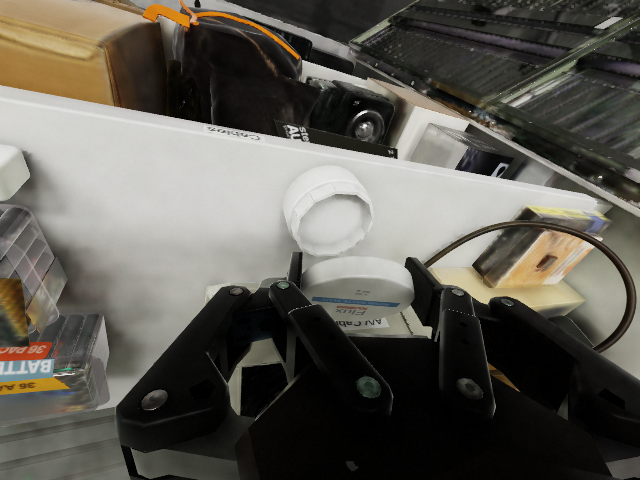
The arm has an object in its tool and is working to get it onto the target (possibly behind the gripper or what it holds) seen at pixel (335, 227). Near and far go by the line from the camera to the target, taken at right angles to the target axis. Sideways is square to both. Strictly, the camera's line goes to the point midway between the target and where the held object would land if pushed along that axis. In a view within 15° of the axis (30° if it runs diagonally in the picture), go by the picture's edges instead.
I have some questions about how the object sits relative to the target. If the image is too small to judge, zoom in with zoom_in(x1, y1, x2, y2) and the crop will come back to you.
zoom_in(210, 130, 410, 330)
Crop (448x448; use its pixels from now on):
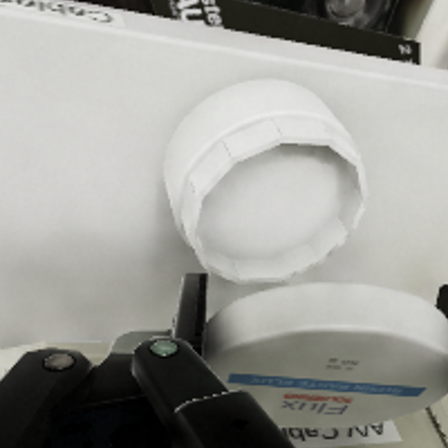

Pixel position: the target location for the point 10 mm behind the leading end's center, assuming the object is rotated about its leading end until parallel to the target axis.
(337, 373)

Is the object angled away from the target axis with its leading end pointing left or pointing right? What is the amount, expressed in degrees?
Right, 20 degrees

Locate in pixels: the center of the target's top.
(281, 217)

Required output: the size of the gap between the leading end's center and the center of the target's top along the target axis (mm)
43 mm

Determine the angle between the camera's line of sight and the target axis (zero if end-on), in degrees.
45 degrees

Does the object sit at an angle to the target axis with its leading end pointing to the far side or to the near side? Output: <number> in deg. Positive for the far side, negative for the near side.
-5

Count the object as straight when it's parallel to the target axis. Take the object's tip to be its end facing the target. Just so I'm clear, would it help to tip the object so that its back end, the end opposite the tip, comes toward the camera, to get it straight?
Yes

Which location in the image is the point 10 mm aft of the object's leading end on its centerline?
(325, 379)

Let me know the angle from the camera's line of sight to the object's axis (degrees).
65 degrees

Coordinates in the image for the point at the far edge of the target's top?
(307, 271)

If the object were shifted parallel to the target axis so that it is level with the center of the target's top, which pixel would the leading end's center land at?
(271, 234)

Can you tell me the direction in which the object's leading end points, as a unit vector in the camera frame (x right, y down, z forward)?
[0.01, -0.82, 0.57]

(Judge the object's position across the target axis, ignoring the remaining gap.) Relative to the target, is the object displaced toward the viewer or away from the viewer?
Away from the viewer

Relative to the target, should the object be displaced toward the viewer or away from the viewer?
Toward the viewer

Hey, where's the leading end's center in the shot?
(322, 342)
